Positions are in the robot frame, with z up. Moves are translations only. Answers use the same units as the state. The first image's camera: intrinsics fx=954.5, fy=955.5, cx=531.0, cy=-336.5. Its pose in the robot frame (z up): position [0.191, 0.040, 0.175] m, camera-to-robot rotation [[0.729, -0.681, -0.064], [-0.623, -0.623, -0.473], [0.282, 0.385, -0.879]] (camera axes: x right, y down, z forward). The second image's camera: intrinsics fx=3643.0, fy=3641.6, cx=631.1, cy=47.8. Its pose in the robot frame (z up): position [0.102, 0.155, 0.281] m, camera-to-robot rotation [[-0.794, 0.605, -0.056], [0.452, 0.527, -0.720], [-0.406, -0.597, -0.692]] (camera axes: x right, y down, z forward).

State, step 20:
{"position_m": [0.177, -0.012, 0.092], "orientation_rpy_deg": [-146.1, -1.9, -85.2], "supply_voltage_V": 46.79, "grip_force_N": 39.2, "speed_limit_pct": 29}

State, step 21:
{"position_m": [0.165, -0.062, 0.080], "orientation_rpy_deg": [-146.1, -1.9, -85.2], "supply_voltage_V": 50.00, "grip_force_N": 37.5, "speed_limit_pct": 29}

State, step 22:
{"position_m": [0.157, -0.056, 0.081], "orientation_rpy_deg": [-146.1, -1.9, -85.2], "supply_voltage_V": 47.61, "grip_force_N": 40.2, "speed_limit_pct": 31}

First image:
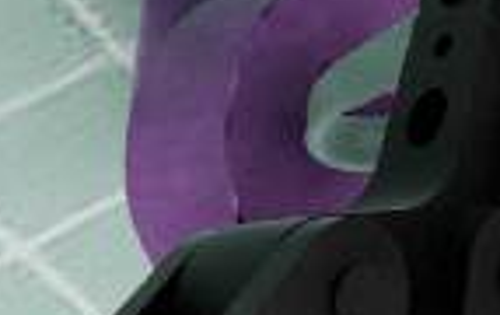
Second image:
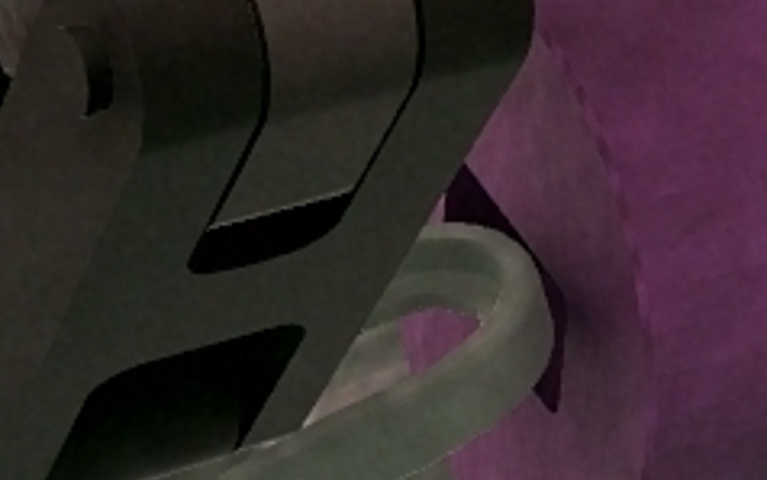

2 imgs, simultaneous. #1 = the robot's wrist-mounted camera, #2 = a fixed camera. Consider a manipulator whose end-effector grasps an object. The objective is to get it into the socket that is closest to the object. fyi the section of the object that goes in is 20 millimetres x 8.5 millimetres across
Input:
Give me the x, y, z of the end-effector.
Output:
[0.157, -0.056, 0.081]
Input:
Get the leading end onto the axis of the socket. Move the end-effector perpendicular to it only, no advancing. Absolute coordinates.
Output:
[0.160, -0.063, 0.076]
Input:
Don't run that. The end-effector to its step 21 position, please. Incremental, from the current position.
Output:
[0.008, -0.006, -0.001]
